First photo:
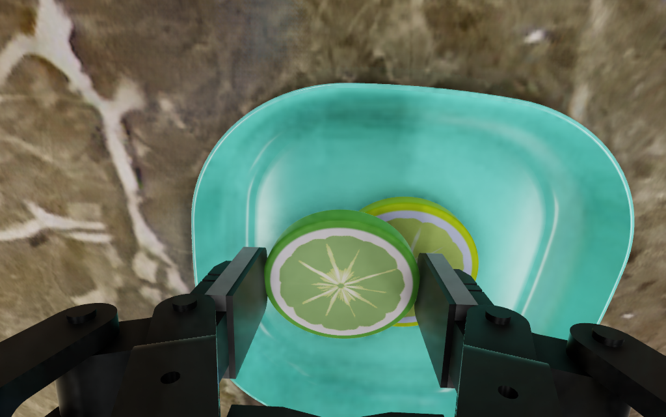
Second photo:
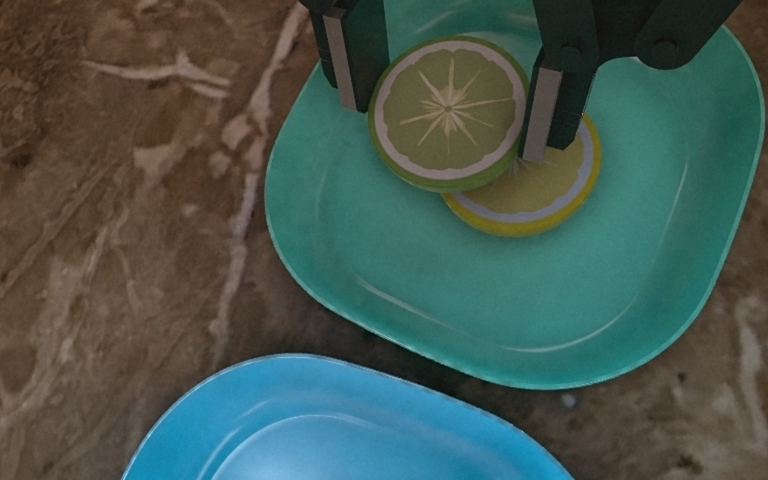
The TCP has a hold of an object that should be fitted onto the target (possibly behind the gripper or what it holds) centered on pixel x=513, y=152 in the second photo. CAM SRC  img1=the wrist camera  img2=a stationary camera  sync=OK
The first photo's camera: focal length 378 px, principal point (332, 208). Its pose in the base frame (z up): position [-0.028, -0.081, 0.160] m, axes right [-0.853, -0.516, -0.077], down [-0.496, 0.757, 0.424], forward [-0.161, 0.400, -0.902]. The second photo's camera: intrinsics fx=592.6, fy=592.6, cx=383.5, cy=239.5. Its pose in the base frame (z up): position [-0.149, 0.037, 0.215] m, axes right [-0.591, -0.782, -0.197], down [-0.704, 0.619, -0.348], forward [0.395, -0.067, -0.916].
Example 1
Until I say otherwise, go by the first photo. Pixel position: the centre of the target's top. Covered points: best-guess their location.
(402, 271)
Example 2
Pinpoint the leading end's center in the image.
(341, 269)
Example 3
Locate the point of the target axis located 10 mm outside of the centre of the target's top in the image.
(405, 288)
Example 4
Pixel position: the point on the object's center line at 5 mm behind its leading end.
(341, 279)
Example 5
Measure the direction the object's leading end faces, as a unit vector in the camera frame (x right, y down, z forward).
[0.06, -0.52, 0.85]
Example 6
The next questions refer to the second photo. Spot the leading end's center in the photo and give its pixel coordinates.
(451, 120)
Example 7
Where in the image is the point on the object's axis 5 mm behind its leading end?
(449, 113)
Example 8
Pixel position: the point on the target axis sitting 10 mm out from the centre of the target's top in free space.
(514, 136)
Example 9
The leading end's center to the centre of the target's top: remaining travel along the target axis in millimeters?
5.1 mm
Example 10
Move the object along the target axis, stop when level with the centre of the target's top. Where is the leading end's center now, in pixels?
(452, 128)
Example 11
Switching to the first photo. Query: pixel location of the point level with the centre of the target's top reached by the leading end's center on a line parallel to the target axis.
(342, 261)
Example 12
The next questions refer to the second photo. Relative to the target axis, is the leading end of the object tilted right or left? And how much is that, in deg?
1° right
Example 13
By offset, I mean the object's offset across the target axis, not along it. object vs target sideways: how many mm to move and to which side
18.4 mm, right
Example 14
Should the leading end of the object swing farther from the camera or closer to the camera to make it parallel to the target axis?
Closer
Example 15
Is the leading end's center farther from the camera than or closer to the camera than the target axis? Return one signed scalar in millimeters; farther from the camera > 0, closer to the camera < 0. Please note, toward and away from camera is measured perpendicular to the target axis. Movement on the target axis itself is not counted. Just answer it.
11.0
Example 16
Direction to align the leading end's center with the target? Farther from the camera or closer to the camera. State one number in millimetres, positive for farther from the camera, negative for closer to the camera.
-11.0
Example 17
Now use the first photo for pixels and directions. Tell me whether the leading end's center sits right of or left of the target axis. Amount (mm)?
21.0 mm left
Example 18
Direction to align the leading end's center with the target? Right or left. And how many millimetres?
21.0 mm right
